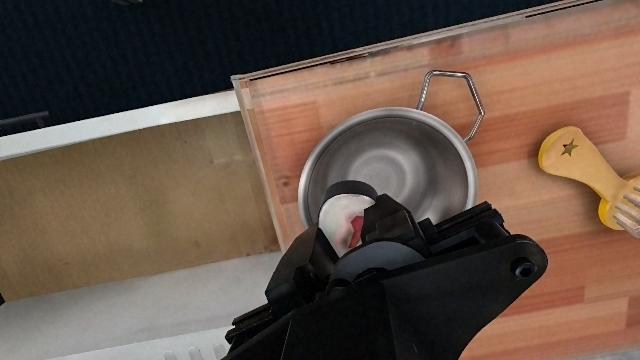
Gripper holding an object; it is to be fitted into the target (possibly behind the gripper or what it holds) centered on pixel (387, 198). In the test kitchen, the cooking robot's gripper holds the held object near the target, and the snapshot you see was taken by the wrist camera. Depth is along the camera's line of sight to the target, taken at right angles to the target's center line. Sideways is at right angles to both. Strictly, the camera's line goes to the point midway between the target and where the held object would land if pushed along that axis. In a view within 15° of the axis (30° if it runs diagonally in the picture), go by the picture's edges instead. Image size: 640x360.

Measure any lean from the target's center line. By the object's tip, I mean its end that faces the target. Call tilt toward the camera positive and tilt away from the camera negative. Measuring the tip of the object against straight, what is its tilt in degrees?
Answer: -4°
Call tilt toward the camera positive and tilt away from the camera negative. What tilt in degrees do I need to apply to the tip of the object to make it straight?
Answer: +4°
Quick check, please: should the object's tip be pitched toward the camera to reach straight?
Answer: Yes
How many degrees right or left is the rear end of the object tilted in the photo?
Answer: 6° left.
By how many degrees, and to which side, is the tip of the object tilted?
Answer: 6° to the right
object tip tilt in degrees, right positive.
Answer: 6
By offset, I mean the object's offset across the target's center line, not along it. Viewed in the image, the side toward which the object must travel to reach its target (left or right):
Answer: Right
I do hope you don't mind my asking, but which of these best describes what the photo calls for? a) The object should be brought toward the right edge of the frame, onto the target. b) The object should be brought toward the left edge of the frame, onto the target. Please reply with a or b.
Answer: a
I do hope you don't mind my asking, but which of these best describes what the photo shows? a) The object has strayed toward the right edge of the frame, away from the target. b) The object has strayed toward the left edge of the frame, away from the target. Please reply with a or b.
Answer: b
